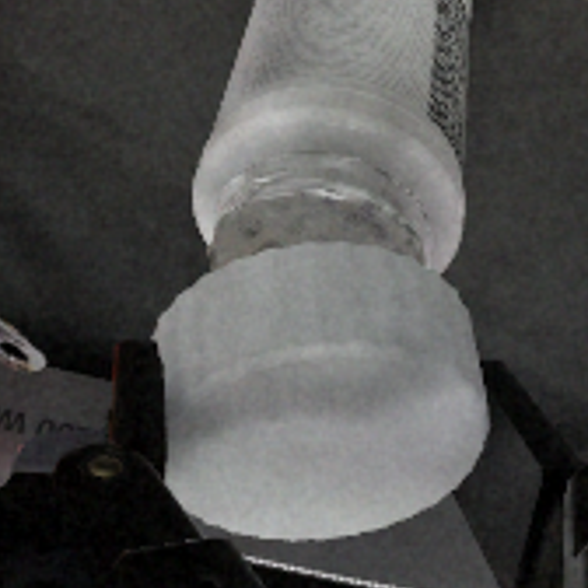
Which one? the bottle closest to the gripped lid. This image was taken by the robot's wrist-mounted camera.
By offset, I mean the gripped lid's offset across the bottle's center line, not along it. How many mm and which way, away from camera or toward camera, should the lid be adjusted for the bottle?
11.8 mm away from the camera.
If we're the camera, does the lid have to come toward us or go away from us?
away from us
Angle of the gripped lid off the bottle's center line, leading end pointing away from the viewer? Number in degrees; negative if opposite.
2.2
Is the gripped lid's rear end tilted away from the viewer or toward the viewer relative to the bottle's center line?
Toward
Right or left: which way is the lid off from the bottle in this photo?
It's off to the right.
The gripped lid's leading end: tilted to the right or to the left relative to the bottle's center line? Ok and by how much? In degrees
Left, 14.1°
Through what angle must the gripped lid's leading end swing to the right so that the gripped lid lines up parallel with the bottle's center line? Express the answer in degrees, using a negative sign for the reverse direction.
14.1
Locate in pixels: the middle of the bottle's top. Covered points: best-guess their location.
(314, 272)
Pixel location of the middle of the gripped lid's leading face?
(310, 357)
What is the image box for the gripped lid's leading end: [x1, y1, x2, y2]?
[147, 240, 472, 449]
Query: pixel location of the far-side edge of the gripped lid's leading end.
(292, 450)
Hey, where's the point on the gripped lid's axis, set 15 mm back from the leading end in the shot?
(320, 435)
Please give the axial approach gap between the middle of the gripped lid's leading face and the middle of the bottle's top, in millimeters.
28.7 mm
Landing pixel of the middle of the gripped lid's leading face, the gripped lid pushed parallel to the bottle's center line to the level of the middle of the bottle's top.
(335, 229)
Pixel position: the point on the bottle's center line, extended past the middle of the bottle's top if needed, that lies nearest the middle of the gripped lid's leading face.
(289, 397)
